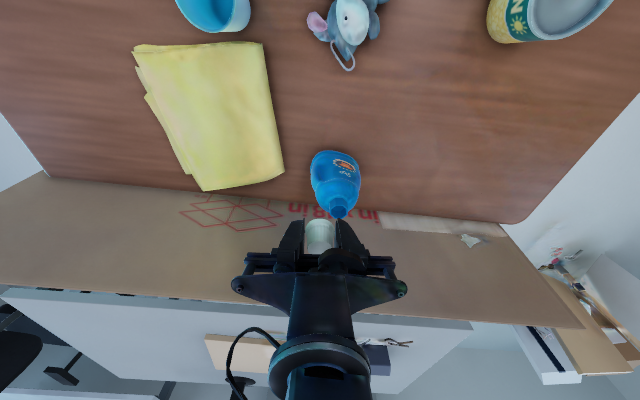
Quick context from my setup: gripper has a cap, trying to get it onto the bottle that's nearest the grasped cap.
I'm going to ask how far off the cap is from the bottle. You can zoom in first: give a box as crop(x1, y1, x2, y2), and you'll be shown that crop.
crop(280, 160, 380, 260)
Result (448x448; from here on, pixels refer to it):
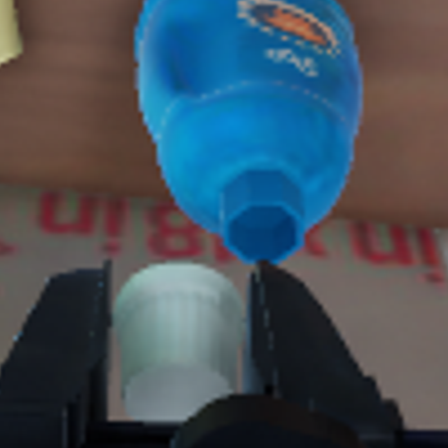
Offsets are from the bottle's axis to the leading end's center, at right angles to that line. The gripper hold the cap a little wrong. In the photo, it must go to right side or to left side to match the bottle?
Right side
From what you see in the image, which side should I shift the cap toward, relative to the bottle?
The right
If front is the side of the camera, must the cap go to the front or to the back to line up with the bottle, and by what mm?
To the back, 9.8 mm.
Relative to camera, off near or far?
Near
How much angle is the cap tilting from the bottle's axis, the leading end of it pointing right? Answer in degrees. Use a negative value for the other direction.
-1
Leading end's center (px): [179, 308]
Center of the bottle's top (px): [264, 232]
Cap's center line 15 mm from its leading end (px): [178, 364]
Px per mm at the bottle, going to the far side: 3.3
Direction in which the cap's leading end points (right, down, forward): [0.01, -0.58, 0.81]
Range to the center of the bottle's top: 21.9 cm
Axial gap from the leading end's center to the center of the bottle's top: 36.0 mm
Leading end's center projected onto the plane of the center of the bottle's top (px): [182, 201]
